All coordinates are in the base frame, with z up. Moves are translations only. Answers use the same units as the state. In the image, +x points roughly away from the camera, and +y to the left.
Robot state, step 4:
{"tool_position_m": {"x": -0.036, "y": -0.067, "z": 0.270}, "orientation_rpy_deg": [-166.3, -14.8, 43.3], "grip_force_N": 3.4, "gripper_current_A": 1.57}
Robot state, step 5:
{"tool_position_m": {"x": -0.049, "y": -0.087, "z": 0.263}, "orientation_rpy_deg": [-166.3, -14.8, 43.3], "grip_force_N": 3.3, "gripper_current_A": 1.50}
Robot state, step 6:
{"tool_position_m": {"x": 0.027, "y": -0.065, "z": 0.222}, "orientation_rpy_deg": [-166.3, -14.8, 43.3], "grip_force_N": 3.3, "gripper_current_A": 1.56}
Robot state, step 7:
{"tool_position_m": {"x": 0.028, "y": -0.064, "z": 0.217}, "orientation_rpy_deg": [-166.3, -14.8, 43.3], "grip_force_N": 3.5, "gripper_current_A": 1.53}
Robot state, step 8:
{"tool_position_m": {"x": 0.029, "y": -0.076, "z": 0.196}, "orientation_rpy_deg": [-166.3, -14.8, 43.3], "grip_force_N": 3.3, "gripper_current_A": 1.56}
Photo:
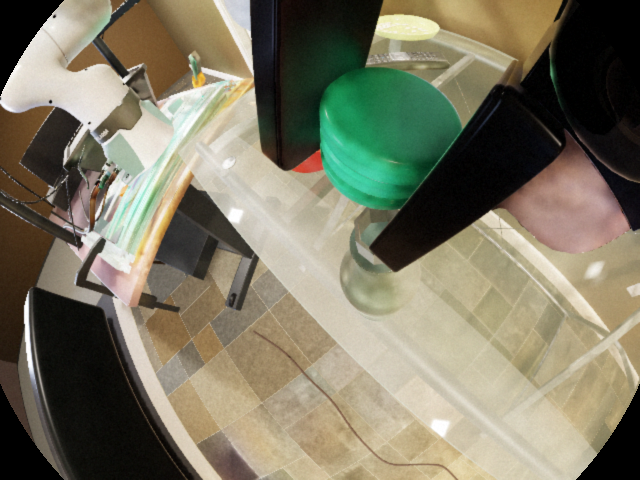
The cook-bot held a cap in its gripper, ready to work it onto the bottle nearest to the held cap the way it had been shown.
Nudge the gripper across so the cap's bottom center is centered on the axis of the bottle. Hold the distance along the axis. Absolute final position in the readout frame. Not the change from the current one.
{"x": 0.029, "y": -0.076, "z": 0.196}

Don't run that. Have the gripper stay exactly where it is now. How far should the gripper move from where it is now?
{"x": 0.000, "y": 0.000, "z": 0.000}

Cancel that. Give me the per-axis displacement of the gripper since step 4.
{"x": 0.065, "y": -0.009, "z": -0.074}
